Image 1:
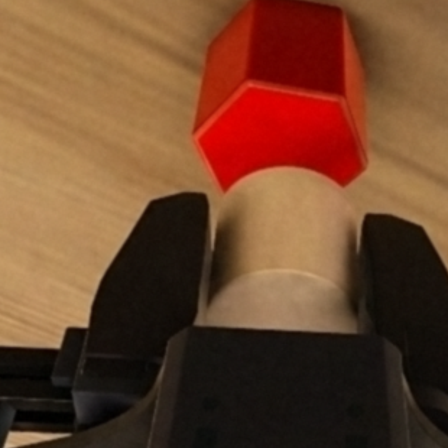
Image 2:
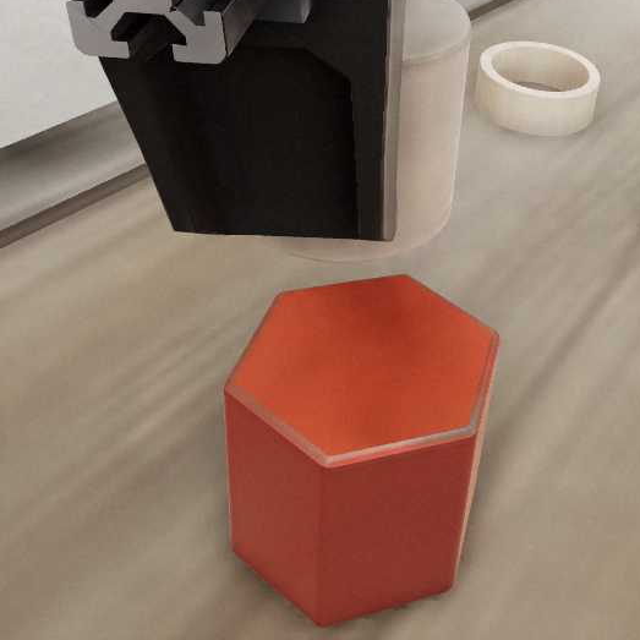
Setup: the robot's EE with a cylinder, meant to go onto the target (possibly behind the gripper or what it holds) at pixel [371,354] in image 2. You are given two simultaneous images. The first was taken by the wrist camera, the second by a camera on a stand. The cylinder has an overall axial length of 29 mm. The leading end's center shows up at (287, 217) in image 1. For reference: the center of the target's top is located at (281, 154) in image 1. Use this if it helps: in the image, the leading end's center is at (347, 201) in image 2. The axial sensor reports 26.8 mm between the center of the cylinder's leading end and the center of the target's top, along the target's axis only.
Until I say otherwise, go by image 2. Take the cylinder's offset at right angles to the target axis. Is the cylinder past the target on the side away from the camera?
Yes

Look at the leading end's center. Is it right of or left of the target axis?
left

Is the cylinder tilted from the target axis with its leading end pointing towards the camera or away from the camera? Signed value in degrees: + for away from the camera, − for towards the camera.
0
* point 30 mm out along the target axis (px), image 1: (274, 245)
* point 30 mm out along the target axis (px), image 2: (383, 197)
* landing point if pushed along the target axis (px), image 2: (340, 341)
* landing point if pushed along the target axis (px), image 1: (292, 137)
